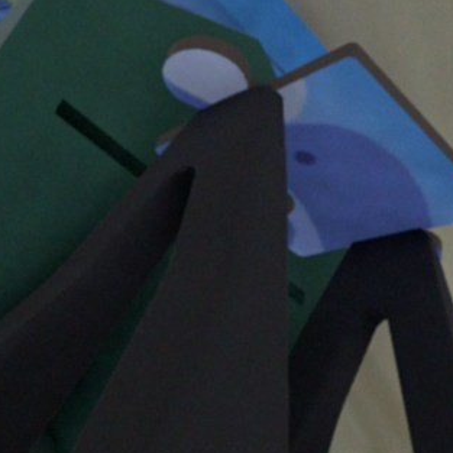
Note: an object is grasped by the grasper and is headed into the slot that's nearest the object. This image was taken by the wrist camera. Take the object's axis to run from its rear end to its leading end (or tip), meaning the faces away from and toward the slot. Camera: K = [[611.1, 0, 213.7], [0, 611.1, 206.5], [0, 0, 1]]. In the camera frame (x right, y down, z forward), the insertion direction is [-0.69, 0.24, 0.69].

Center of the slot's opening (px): (198, 216)
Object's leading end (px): (235, 202)
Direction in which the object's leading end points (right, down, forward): [-0.69, 0.23, 0.69]
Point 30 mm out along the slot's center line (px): (327, 172)
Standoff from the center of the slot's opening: 7 mm
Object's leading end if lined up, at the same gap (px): (224, 207)
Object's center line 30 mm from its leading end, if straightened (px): (376, 154)
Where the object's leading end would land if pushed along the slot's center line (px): (209, 211)

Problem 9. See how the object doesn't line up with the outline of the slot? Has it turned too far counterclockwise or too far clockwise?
counterclockwise

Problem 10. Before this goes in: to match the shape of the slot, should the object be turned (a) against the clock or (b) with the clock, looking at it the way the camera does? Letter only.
b

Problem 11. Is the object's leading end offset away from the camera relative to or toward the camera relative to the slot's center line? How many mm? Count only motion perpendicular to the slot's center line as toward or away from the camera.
Away, 3 mm

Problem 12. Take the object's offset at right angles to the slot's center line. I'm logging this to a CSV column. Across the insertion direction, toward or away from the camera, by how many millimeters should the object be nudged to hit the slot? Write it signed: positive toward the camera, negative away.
3

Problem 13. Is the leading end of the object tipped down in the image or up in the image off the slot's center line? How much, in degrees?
0°
